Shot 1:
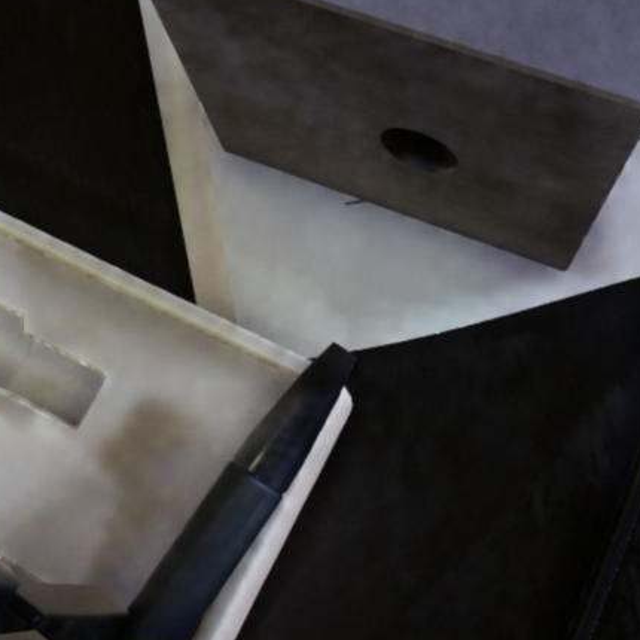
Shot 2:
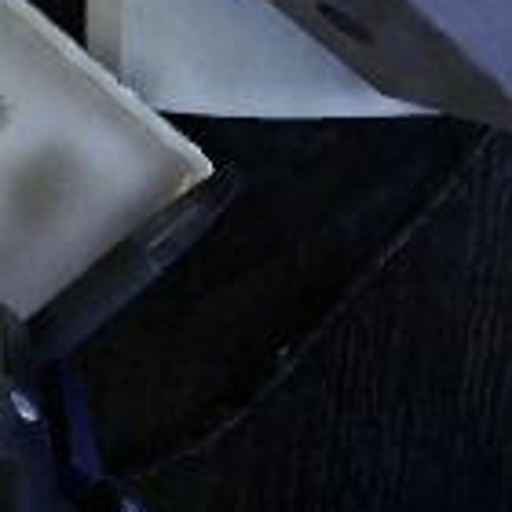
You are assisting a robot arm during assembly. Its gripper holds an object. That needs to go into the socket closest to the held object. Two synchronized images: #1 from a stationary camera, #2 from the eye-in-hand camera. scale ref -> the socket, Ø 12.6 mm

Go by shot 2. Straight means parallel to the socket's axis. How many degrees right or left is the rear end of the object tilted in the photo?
13° left.
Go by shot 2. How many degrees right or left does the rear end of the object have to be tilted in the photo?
13° right.
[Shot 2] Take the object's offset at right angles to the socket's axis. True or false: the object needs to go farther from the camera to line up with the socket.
False
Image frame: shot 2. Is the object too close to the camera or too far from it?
Too far
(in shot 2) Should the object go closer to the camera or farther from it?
Closer
